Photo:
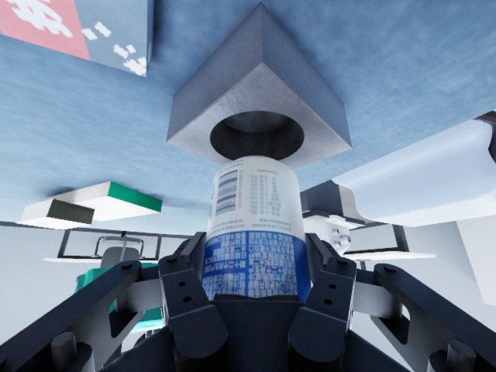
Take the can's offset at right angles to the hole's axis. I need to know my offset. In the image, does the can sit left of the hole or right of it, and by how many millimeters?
Left of it, 1 mm

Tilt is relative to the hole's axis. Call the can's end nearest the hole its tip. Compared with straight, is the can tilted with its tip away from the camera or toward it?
It's tilted with its tip away from the camera.

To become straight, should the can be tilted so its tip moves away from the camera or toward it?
It should be tilted so its tip moves toward the camera.

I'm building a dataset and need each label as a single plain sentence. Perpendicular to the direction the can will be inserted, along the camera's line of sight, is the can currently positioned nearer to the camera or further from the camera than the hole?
It is positioned further from the camera.
